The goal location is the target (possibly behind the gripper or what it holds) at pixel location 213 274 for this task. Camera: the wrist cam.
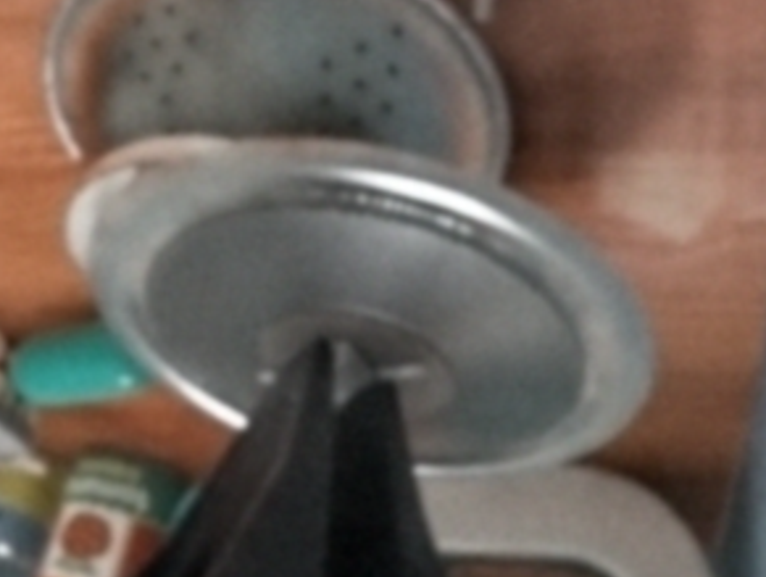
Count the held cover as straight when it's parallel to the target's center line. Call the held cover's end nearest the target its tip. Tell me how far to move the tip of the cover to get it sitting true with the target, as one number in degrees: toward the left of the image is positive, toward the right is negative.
2°

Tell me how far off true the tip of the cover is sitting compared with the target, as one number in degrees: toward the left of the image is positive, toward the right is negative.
-2°

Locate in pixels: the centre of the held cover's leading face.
(360,350)

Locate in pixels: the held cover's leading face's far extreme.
(312,450)

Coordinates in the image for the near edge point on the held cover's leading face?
(447,163)

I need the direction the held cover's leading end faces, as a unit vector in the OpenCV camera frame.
[0.21, -0.79, 0.58]

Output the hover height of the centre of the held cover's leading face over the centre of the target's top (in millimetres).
11 mm

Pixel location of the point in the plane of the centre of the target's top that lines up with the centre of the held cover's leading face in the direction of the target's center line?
(370,300)

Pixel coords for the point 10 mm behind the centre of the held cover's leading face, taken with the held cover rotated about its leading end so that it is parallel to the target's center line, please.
(350,399)
